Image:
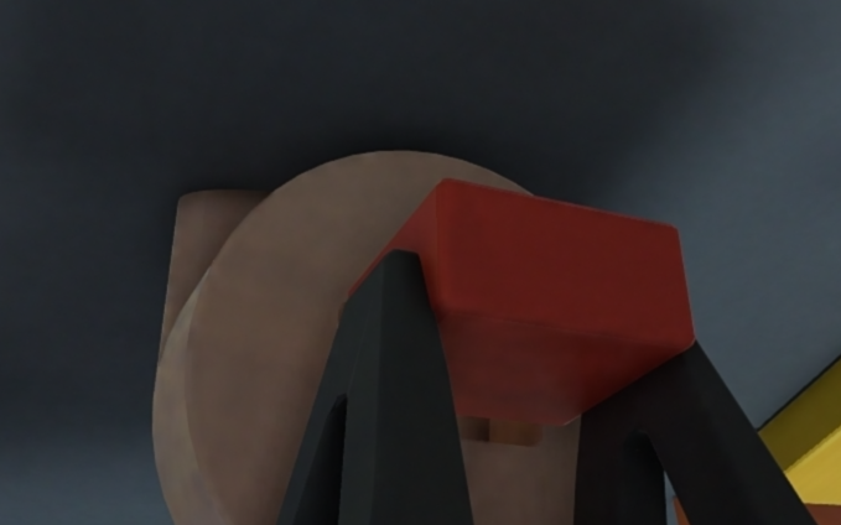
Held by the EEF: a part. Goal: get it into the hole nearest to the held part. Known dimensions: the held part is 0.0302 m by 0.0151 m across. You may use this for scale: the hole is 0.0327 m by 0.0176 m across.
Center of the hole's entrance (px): (442, 375)
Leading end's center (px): (456, 360)
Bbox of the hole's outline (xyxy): [328, 299, 542, 448]
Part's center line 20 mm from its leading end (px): (529, 298)
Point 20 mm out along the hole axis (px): (504, 336)
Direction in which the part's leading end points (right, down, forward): [-0.45, 0.49, 0.75]
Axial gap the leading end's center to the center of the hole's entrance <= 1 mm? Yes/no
No
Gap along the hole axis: 17.8 mm
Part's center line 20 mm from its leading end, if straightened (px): (530, 313)
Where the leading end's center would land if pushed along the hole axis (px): (405, 393)
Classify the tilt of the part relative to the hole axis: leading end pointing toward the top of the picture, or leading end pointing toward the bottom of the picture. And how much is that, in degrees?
Down, 5.3°
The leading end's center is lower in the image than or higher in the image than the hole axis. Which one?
Lower
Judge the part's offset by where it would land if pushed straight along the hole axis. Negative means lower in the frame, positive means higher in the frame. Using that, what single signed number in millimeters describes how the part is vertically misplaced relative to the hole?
-3.4 mm
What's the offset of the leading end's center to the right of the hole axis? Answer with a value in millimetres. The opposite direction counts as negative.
-5.7
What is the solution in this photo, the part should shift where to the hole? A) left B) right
B
